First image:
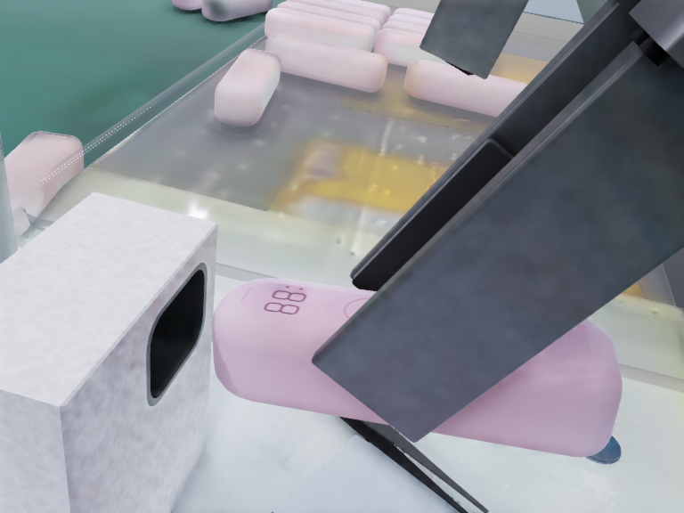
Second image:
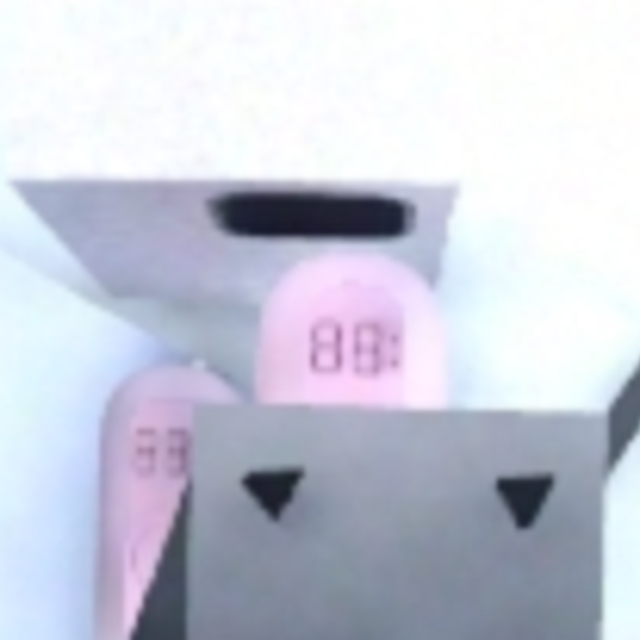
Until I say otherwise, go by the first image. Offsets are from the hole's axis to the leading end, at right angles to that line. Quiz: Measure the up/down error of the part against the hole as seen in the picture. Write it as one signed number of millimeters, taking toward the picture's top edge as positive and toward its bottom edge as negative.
+3 mm

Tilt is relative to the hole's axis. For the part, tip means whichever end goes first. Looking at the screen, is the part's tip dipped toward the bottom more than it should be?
Yes

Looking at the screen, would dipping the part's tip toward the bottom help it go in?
No

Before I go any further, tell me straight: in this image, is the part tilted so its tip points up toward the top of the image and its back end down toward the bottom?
No

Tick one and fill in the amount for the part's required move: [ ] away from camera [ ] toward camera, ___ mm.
Toward camera, 7 mm

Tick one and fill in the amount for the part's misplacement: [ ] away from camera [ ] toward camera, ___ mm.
Away from camera, 7 mm

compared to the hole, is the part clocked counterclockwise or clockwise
clockwise

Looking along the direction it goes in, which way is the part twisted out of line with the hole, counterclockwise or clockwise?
It's twisted 5° clockwise out of line.

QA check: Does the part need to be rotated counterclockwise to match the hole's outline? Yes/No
Yes

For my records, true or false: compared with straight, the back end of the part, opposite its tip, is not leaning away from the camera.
True

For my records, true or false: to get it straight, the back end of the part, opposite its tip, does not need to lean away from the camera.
False
